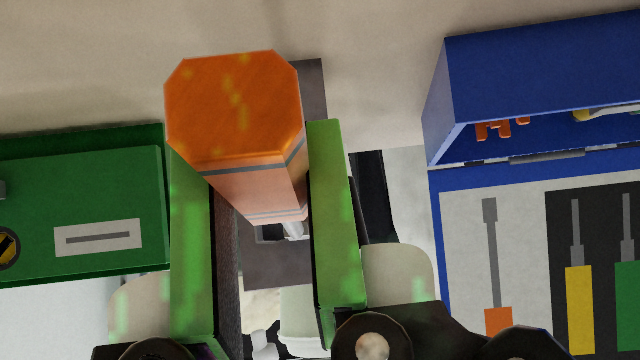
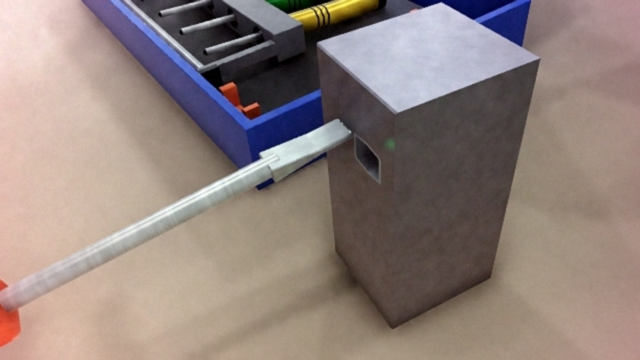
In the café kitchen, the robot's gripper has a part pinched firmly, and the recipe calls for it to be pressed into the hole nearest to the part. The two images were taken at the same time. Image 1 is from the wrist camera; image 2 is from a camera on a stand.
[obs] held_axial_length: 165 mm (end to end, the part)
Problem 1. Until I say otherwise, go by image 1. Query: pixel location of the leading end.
(299, 237)
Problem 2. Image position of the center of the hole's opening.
(272, 230)
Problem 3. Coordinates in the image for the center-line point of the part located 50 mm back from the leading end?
(291, 221)
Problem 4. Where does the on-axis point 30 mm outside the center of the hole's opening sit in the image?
(266, 229)
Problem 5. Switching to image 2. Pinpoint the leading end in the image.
(345, 127)
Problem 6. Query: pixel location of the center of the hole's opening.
(367, 158)
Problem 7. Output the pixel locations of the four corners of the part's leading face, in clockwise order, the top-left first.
(337, 117), (353, 132), (354, 138), (338, 122)
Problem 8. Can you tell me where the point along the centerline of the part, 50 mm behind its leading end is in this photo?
(188, 208)
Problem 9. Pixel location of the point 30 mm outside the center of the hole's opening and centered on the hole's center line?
(270, 197)
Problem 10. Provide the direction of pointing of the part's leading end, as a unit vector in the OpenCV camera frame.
[0.86, -0.46, 0.22]
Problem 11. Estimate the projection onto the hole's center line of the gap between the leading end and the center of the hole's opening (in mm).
0.6 mm
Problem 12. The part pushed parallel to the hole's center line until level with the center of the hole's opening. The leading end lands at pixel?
(347, 126)
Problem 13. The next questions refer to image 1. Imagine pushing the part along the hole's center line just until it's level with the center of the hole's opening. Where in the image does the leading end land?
(299, 237)
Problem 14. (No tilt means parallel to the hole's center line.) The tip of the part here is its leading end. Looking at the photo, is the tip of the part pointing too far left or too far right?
It's pointing too far right.
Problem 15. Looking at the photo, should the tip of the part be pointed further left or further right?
It should be pointed further left.
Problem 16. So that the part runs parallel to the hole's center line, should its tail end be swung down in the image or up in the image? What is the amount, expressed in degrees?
down, 7 deg
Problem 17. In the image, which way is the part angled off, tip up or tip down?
Tip down
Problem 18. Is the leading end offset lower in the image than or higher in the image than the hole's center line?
lower
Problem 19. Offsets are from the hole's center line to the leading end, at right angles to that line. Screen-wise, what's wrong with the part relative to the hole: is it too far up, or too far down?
It's too far down on the screen.
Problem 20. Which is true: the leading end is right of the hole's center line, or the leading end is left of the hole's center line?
right
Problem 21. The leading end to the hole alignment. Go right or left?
left
